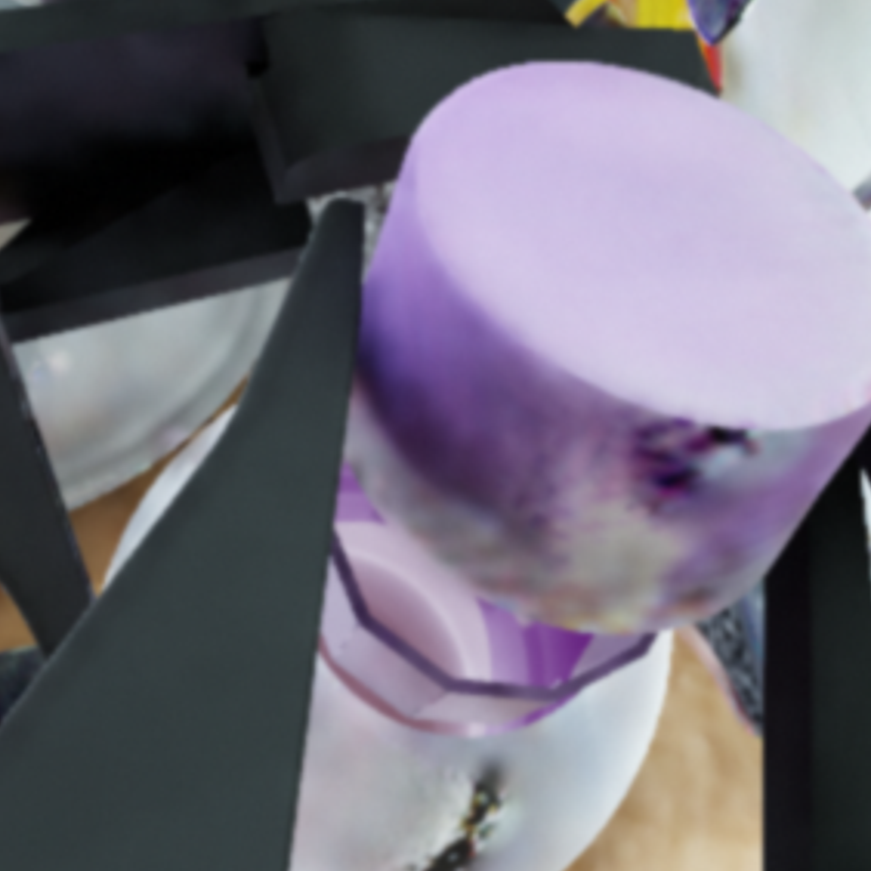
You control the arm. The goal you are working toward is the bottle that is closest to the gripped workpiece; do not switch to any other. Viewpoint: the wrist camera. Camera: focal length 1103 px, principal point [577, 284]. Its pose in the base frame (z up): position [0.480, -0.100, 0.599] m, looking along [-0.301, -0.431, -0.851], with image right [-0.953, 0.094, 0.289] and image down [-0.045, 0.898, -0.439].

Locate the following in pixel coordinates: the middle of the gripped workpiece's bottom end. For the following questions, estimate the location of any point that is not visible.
[573, 414]
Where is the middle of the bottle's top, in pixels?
[519, 496]
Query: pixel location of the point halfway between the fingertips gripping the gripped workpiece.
[586, 273]
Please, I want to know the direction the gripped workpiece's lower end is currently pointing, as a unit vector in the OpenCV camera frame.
[-0.32, 0.69, 0.65]
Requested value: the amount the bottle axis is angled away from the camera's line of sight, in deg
21°
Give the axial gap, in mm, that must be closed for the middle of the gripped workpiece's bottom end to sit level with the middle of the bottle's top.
12 mm
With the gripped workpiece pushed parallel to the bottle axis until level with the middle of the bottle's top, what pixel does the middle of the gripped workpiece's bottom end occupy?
[542, 450]
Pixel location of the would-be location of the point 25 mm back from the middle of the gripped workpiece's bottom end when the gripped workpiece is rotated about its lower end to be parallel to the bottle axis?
[659, 313]
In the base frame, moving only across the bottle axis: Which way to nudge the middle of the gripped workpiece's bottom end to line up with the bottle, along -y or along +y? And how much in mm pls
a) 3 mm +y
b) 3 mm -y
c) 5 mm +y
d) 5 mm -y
c
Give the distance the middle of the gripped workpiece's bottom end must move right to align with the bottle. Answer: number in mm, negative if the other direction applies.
-3
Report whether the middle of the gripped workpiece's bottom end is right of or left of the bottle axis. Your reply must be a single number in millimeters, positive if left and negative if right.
-3
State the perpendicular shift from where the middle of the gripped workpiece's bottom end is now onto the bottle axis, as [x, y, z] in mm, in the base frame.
[3.0, 5.1, 0.0]
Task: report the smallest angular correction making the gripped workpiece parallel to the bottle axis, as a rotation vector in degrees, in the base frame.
[-18, 4, 0]
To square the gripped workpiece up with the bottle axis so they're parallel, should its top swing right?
no
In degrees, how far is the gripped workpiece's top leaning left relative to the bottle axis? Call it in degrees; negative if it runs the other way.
-3
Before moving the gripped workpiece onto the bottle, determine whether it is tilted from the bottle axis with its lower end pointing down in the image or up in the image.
down
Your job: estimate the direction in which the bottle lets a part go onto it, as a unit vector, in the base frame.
[0.00, 0.00, -1.00]
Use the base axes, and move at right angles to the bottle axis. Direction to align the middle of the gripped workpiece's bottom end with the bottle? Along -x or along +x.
+x
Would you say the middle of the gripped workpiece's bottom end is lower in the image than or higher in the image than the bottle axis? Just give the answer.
higher
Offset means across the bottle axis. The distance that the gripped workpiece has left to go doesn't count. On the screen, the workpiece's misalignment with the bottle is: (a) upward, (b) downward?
(a) upward
